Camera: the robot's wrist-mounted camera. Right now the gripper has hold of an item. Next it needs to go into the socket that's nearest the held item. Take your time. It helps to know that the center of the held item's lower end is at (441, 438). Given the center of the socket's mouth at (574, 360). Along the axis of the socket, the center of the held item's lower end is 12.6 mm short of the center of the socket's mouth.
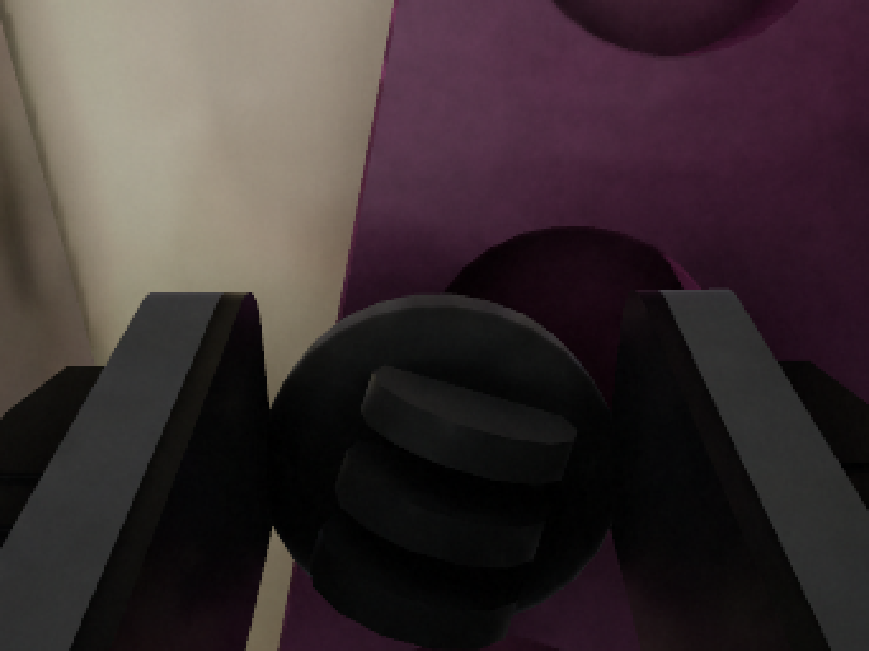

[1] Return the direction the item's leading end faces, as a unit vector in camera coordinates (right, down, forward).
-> [-0.03, -0.08, 1.00]
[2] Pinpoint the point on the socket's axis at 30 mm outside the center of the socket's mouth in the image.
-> (637, 494)
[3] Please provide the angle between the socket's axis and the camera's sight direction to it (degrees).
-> 19
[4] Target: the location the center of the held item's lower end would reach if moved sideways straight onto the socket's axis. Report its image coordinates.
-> (595, 404)
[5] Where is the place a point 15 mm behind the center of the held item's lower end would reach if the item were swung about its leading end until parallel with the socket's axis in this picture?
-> (440, 521)
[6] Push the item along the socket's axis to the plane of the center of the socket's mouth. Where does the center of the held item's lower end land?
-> (441, 389)
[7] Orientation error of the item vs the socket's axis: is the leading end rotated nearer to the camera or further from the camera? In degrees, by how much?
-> 5° further
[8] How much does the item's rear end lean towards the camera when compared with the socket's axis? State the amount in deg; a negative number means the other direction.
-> 5
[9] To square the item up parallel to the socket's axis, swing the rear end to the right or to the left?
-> left
